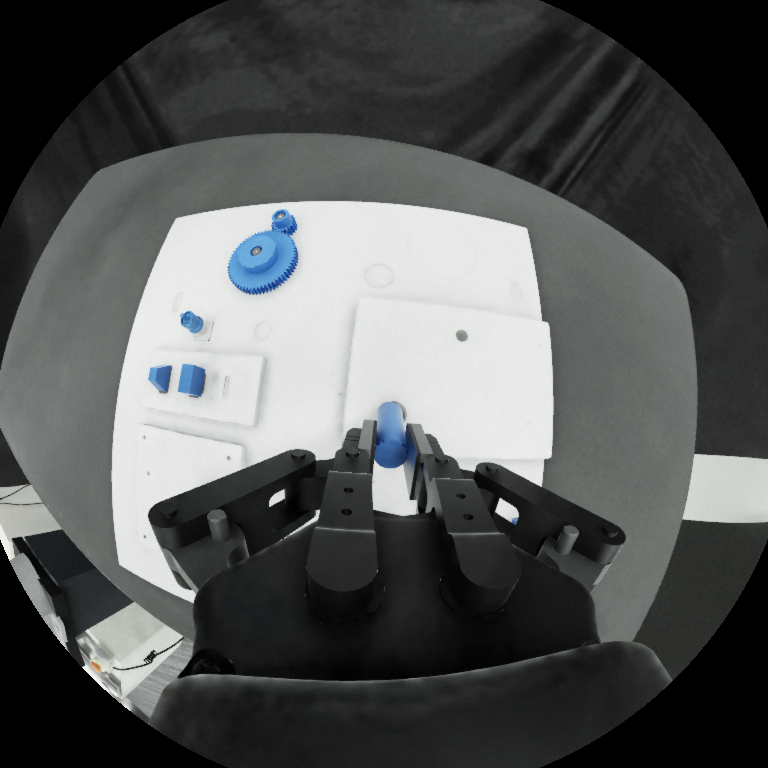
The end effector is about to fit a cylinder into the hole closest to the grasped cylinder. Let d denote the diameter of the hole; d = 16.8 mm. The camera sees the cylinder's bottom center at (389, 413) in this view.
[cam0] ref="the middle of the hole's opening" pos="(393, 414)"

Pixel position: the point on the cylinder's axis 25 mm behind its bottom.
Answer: (390, 430)

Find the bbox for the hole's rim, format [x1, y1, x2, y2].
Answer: [380, 401, 406, 427]

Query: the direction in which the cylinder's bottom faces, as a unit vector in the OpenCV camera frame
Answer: [0.00, -0.28, 0.96]

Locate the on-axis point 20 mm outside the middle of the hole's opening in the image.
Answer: (395, 411)

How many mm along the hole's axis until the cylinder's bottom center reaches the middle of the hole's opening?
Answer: Can't tell exactly when looking along the axis: probably 0 to 19 mm. A look from the side would help.

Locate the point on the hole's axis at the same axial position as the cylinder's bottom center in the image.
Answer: (394, 413)

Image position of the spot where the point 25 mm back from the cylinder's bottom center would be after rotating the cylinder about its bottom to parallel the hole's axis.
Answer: (391, 409)

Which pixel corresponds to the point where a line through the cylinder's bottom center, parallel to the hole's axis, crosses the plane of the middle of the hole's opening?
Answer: (389, 413)

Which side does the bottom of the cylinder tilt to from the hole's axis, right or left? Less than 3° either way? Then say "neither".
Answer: neither

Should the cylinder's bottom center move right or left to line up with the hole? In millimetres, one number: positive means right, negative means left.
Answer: +3

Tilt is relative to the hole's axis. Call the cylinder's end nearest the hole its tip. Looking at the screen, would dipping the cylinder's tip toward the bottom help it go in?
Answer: Yes

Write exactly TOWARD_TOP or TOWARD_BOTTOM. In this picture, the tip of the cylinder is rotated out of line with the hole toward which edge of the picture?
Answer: TOWARD_TOP
